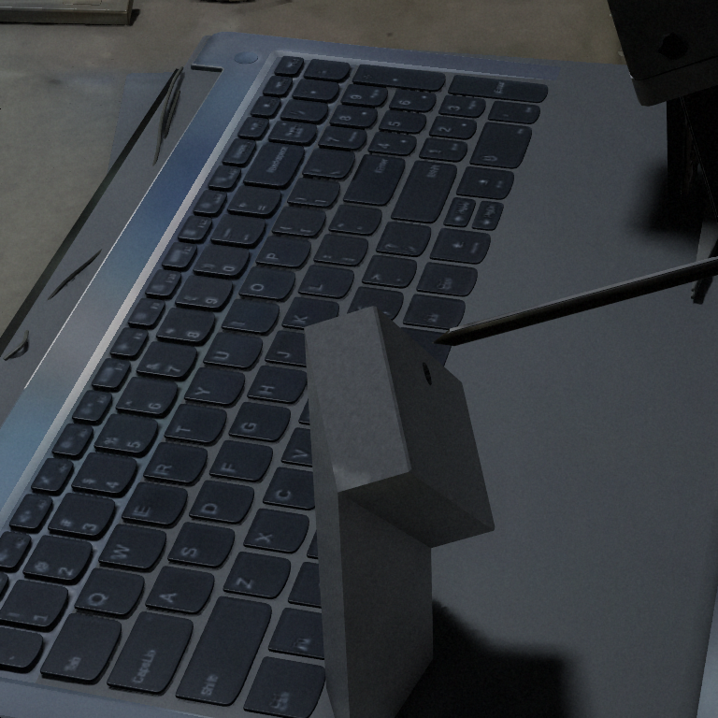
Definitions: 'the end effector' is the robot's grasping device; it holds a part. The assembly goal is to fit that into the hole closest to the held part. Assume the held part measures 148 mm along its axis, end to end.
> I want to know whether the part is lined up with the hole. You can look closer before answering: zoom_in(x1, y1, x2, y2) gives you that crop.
zoom_in(360, 260, 570, 470)
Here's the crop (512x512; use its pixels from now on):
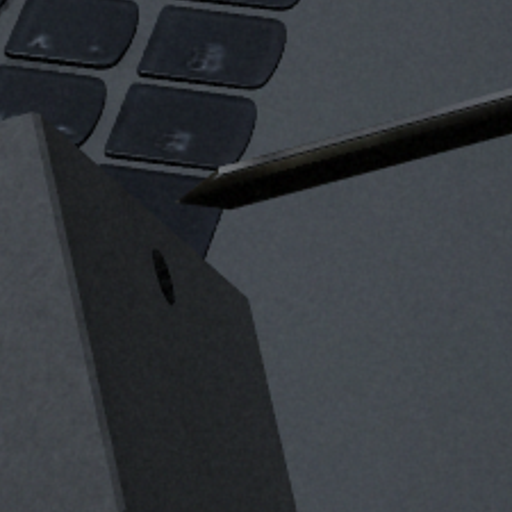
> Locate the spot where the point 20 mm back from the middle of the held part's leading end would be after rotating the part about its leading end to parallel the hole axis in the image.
[371, 143]
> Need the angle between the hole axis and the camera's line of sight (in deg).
78
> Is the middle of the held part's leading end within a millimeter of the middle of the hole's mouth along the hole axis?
No
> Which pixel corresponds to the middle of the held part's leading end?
[174, 202]
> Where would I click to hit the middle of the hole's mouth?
[163, 275]
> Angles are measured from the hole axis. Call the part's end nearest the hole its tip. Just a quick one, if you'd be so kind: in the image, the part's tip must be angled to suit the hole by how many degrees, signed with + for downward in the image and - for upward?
+2°
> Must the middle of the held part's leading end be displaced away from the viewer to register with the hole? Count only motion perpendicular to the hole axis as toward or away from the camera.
Yes
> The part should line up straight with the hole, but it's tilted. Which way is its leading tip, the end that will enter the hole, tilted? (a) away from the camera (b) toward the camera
b
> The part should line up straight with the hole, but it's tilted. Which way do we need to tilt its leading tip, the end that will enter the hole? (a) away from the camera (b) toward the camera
a
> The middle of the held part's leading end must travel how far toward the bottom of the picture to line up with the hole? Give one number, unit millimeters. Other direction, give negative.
6.4
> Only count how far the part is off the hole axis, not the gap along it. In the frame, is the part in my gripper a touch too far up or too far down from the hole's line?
up
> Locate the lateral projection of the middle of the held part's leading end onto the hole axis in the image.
[202, 263]
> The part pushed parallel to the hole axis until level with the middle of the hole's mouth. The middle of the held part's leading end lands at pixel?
[134, 214]
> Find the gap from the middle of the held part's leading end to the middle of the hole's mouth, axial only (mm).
4.1
